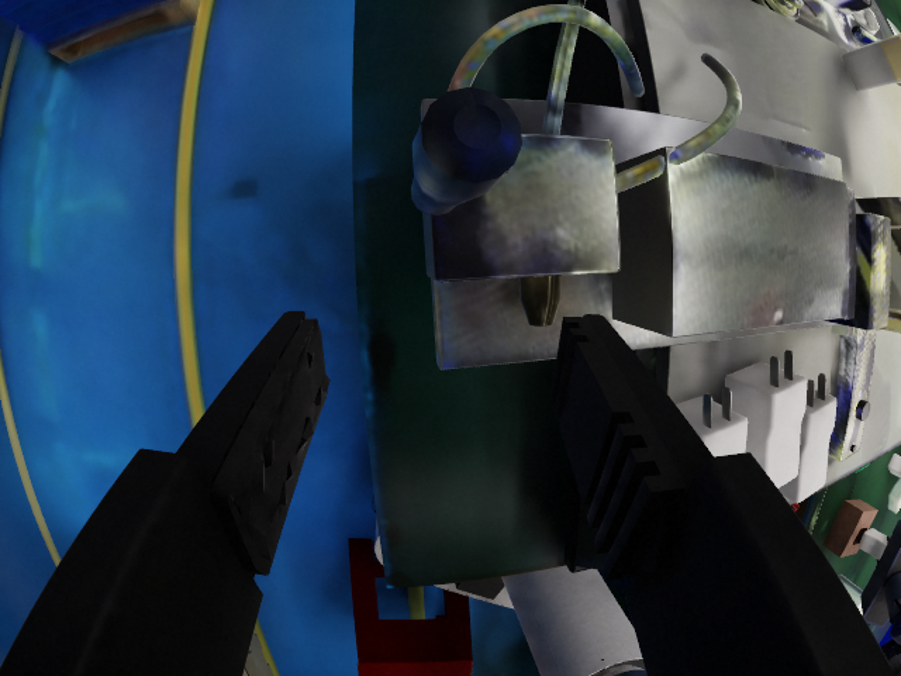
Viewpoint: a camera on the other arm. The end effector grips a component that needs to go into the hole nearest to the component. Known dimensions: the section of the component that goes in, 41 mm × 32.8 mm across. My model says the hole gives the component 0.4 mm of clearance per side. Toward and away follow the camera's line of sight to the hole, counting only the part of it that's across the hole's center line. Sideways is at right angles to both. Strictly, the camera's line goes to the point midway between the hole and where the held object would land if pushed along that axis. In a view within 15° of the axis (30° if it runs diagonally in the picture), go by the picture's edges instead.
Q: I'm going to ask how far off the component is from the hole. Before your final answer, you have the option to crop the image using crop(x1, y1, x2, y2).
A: crop(751, 450, 901, 600)
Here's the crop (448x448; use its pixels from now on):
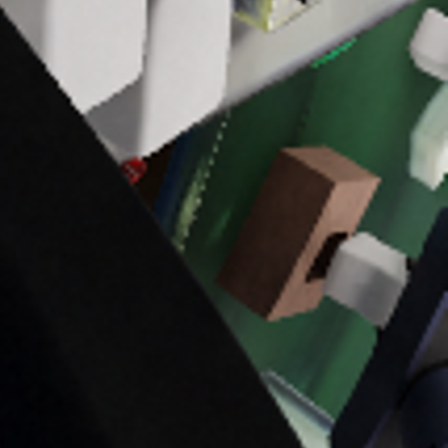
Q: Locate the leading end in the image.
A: (340, 260)
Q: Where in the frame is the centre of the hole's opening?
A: (326, 257)
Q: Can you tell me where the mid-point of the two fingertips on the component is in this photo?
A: (401, 294)
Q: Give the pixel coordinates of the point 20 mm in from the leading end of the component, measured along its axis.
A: (363, 273)
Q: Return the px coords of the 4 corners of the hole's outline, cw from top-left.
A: (326, 234), (350, 230), (326, 278), (301, 284)
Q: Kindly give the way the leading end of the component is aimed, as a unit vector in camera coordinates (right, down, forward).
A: [-0.18, -0.15, 0.97]
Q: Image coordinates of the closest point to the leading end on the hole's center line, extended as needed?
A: (336, 263)
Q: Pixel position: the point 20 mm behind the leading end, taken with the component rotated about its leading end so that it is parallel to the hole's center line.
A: (362, 275)
